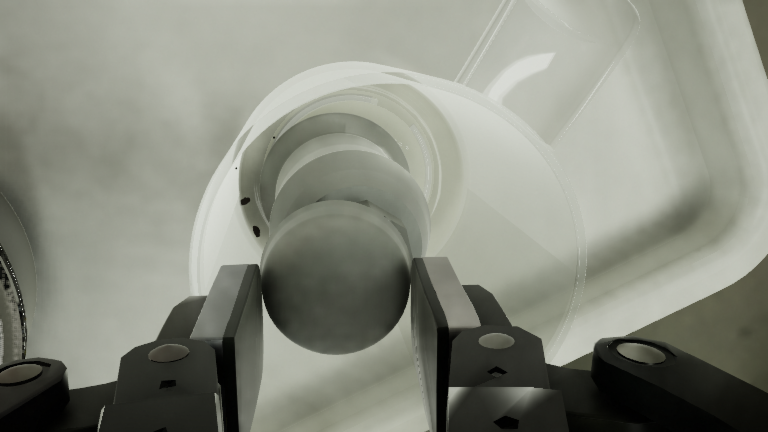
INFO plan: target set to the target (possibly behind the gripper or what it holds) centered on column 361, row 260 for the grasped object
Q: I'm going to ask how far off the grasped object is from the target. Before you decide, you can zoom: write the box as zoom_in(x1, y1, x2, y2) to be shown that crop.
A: zoom_in(150, 60, 490, 400)
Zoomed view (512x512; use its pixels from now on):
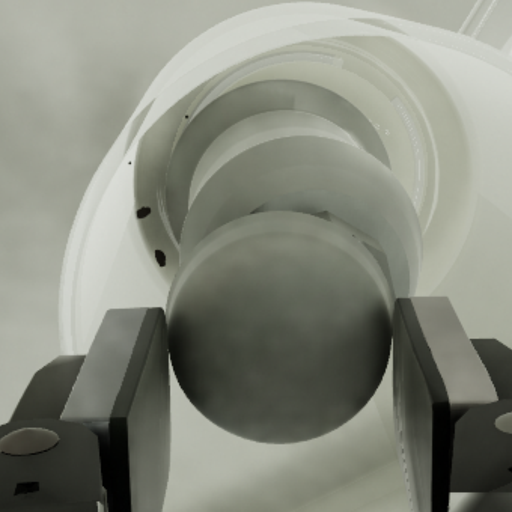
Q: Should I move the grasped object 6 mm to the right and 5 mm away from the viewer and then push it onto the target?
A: No. Tilt the grasped object's tail end 4° to the right and 2° away from the viewer, pivoting on its leading end. Then make that move, and guide it straight on.
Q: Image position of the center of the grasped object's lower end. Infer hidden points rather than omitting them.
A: [280, 321]
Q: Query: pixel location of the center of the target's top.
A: [318, 302]
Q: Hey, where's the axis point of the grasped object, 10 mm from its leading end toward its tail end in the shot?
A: [280, 348]
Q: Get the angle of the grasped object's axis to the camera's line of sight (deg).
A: 19
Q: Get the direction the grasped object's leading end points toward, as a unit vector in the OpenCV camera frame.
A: [-0.05, -0.26, 0.96]
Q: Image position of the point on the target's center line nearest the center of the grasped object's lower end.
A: [333, 345]
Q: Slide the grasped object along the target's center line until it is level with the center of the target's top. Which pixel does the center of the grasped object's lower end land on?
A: [270, 280]
